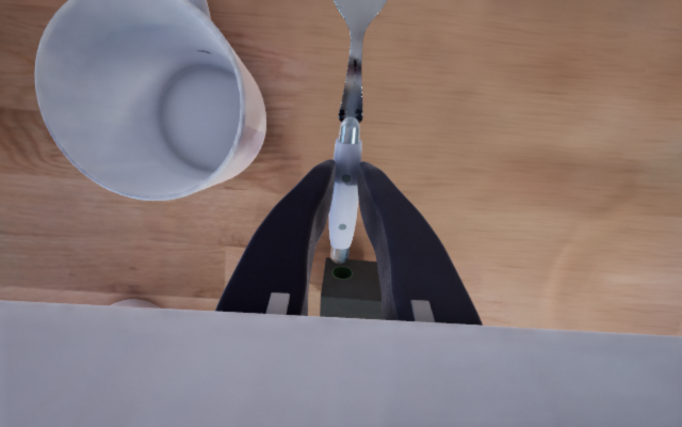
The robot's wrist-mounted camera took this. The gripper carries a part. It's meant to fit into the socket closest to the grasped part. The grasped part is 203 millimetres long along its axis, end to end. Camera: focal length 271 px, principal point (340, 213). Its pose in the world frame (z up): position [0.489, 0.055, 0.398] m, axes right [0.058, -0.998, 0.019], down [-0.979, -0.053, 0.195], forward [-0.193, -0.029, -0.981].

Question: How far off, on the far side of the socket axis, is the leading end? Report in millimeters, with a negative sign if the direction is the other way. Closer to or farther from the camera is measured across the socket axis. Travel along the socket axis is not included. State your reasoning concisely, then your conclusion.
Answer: Leading end at (339, 261), socket at (342, 272)
Gap along the axis ≈ 11.1 mm
Pushed straight in, it lands at (338, 272)
Its miss has a component of 0.1 px to the far side
Scale that way ≈ 1.04 px/mm
Offset = 0.1 / 1.04 = 0.1 mm
Answer: 0.1
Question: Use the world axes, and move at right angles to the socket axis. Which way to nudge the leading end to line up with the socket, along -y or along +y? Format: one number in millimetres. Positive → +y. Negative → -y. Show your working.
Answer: Move right ≈ 3.0 mm, along [-0.02, -1.00, 0.05]
Move to the far side ≈ -0.1 mm, along [0.43, -0.06, -0.90]
y: 3.0 × -1.0 + -0.1 × -0.06 = -3.0 mm
Answer: -3.0
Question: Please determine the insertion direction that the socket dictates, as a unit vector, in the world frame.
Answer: [-0.90, 0.00, -0.43]
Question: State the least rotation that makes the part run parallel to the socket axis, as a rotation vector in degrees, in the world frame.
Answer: [0, 1, 0]
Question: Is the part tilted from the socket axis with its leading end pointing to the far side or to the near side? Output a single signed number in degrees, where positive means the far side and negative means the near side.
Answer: 1
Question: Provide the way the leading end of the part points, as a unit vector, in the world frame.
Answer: [-0.90, 0.00, -0.44]
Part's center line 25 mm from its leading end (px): (341, 235)
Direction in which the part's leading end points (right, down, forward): [-0.06, 0.79, 0.60]
